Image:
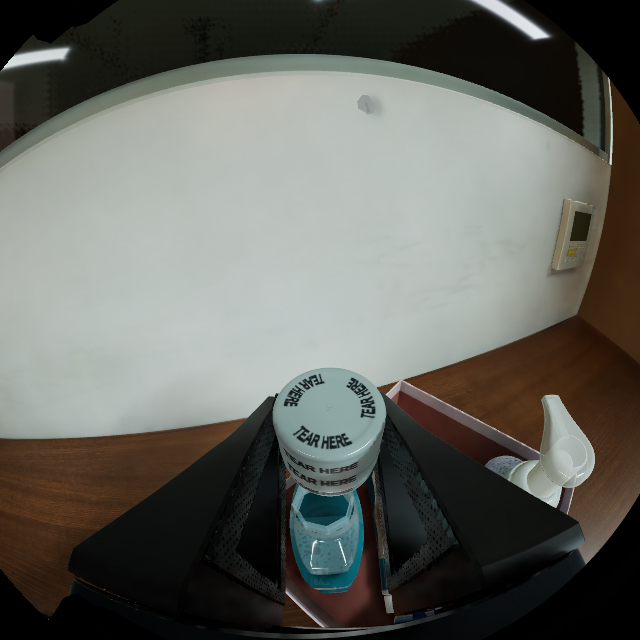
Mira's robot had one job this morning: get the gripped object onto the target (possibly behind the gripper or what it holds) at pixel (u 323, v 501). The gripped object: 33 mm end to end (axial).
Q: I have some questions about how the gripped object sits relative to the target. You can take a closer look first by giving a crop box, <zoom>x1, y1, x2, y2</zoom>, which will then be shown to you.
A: <zoom>210, 360, 430, 580</zoom>
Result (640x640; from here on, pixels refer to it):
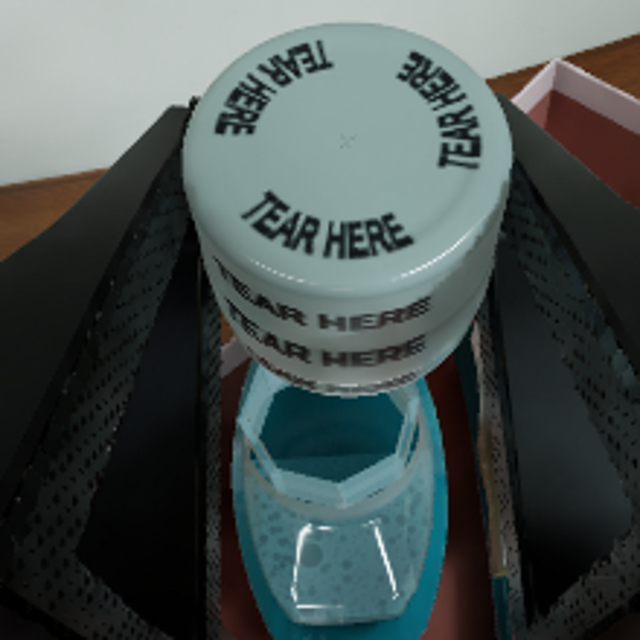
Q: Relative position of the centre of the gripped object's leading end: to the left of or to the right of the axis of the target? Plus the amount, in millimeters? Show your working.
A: Bottom at (350, 279), target at (329, 411)
Gap along the axis ≈ 28.5 mm
Pushed straight on, it lands at (356, 366)
Its miss has a component of 32.6 px right
Scale that way ≈ 6.75 px/mm
Offset = 32.6 / 6.75 = 4.8 mm
=> 4.8 mm right
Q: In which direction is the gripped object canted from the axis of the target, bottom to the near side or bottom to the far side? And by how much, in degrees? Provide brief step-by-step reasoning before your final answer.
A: If it were straight, the gripped object would be seen about 29° from end-on
It's seen about 24° from end-on
Its top leans 29 - 24 = 5° to the near side, so its bottom points to the far side
=> 5° to the far side
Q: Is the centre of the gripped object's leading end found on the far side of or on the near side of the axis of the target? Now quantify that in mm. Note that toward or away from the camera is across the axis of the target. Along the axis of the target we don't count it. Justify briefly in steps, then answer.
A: Bottom at (350, 279), target at (329, 411)
Gap along the axis ≈ 28.5 mm
Pushed straight on, it lands at (356, 366)
Its miss has a component of 41.1 px to the far side
Scale that way ≈ 5.87 px/mm
Offset = 41.1 / 5.87 = 7.0 mm
=> 7.0 mm to the far side
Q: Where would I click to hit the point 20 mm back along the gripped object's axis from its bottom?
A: (348, 203)
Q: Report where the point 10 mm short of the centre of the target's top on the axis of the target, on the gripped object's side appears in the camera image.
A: (325, 387)
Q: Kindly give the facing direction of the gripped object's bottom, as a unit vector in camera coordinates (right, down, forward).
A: [0.04, 0.78, 0.62]
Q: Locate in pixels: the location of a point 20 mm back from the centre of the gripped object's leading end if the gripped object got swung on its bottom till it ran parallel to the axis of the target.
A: (344, 187)
